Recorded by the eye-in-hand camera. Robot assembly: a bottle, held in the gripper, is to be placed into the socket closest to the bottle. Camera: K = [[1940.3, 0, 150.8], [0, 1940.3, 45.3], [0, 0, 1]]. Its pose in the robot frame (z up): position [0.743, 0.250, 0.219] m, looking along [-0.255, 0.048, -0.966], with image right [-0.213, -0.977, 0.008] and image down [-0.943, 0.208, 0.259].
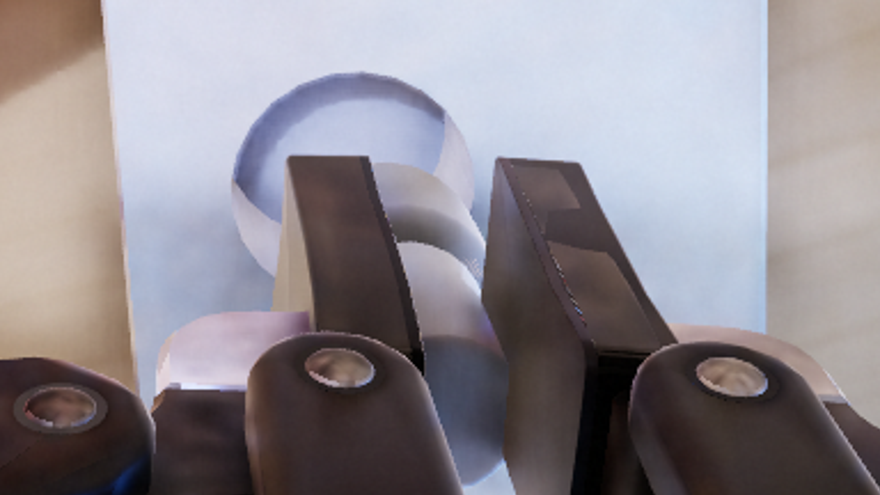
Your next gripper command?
Shift the bottle 6.6 mm toward the camera. Then guide it straight in.
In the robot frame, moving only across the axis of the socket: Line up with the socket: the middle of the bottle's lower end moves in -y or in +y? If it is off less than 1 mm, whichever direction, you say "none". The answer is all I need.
+y
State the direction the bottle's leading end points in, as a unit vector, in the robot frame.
[-0.02, 0.00, -1.00]
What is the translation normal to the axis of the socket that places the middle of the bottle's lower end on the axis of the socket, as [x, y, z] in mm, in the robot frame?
[6.5, 1.5, 0.0]
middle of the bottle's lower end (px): (380, 249)
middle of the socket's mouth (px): (352, 188)
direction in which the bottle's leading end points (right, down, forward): [-0.01, -0.23, 0.97]
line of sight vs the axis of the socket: 20°
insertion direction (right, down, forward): [-0.01, -0.26, 0.97]
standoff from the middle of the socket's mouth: 1.9 mm
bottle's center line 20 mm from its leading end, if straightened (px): (405, 325)
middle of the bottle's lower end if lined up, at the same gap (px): (354, 195)
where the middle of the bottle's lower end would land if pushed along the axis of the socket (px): (377, 242)
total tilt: 1°
